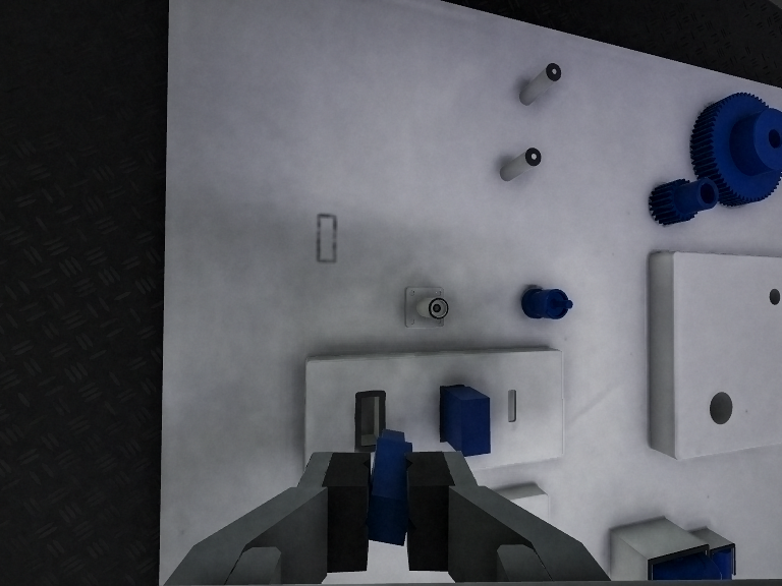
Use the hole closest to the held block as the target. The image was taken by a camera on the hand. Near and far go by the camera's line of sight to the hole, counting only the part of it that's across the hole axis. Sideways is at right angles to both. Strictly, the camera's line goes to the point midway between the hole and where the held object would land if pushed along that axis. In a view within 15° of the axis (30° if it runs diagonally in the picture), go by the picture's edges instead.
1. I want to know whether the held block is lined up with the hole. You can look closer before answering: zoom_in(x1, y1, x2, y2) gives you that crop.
zoom_in(300, 390, 490, 580)
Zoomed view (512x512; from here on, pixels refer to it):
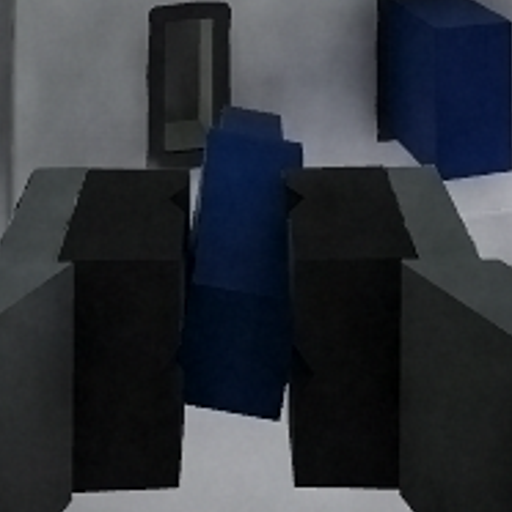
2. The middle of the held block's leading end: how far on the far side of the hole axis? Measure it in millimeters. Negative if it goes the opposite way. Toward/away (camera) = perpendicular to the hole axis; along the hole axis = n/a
-0.3
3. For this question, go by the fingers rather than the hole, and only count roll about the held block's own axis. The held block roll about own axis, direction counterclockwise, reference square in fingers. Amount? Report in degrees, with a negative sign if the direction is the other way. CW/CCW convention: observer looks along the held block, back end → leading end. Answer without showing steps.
-10
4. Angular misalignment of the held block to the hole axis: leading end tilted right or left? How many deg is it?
13 degrees right
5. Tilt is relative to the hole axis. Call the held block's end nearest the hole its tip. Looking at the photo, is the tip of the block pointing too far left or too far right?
It's pointing too far right.
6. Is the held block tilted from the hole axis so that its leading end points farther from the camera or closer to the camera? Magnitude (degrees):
7 degrees farther
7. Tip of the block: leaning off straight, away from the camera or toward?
Away
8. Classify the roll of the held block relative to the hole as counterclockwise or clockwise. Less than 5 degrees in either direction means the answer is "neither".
clockwise
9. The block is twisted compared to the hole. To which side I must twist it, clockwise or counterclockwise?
Counterclockwise
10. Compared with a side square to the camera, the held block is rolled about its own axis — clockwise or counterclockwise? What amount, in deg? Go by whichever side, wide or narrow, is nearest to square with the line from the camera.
9 degrees clockwise
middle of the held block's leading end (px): x=237, y=191
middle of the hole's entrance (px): x=189, y=85
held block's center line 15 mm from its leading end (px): x=236, y=271
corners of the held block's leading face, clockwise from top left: x=223, y=104, x=281, y=115, x=252, y=279, x=194, y=268
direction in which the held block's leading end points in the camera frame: [0.00, 0.03, 1.00]
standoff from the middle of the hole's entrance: 31.2 mm
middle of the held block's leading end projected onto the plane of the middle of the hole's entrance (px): x=186, y=85
